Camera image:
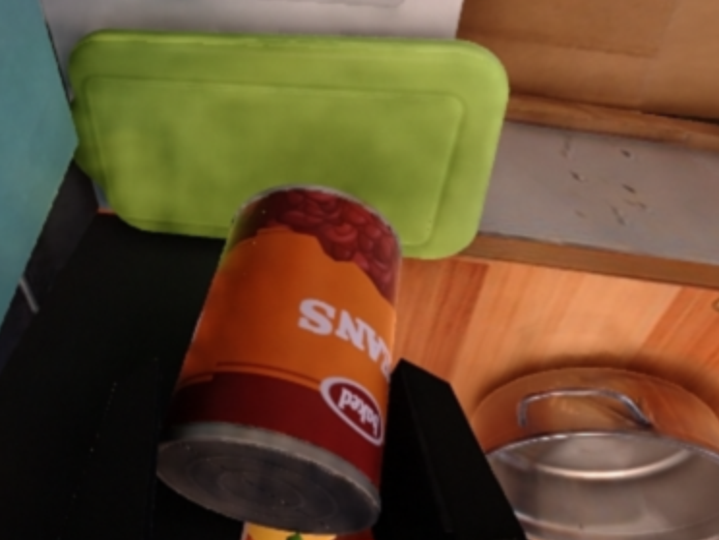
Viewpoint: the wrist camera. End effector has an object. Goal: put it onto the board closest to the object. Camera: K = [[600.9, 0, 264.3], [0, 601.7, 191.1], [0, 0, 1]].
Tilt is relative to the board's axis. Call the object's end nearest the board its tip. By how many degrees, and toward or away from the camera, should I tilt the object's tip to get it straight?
4 degrees, away from the camera.
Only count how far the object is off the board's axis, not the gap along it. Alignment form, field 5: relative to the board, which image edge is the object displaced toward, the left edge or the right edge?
Right edge
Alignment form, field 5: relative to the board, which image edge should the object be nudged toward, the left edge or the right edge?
Left edge
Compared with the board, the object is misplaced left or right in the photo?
Right
